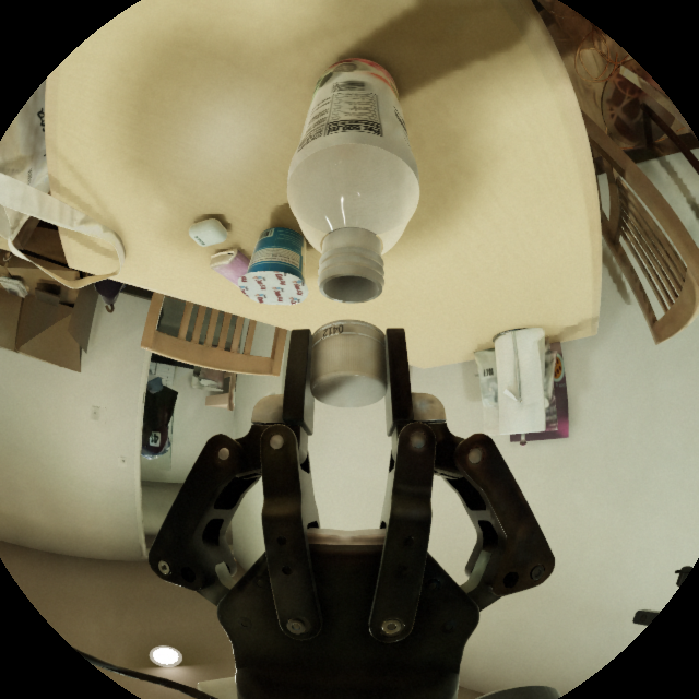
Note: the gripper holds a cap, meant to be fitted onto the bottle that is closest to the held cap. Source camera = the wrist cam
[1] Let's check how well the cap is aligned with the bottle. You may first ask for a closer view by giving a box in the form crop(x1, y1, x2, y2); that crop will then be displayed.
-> crop(230, 240, 460, 470)
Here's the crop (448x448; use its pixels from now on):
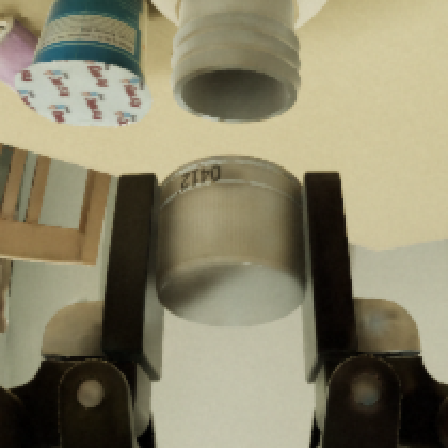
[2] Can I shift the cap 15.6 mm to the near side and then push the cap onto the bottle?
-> No. Tilt the cap's rear end 19 degrees to the far side, pivoting on its leading end. Then make that move, and slide it straight on.
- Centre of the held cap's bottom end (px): [231, 202]
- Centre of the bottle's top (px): [235, 96]
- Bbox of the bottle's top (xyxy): [173, 64, 297, 123]
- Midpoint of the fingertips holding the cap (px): [231, 196]
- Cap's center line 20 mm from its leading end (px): [230, 284]
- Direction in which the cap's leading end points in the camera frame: [0.00, -0.82, 0.57]
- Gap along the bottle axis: 17.5 mm
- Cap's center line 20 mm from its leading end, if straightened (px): [229, 294]
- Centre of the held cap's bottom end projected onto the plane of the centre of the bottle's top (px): [233, 128]
